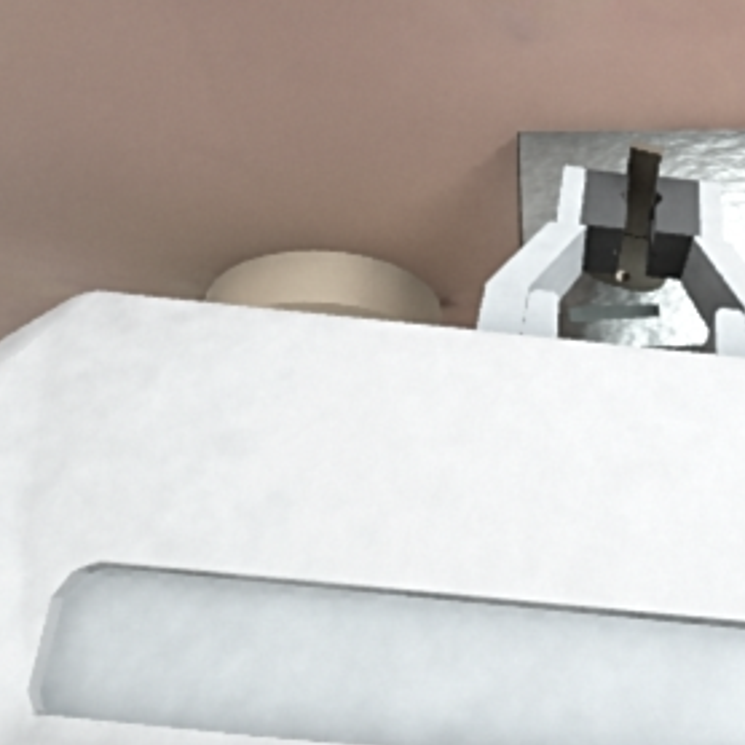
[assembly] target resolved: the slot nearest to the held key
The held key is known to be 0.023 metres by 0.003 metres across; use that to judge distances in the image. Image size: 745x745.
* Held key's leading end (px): (621, 283)
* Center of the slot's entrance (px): (615, 312)
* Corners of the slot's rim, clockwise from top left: (568, 307), (658, 303), (661, 317), (570, 321)
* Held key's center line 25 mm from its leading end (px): (631, 228)
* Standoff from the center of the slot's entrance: 1.9 mm
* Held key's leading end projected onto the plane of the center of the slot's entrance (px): (620, 286)
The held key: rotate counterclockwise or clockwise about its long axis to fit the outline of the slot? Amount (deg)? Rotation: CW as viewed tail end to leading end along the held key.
21° counterclockwise
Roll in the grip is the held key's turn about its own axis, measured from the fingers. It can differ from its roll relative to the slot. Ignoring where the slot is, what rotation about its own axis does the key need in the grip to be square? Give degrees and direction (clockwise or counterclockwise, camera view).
10° counterclockwise
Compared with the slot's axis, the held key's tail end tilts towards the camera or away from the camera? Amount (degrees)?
1° towards
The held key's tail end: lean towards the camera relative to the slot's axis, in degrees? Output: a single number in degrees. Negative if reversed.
+1
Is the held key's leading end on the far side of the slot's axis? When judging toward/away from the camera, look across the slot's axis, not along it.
Yes
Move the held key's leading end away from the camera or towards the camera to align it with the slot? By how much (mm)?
8.1 mm towards
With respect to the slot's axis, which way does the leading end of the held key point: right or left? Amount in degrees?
1° right
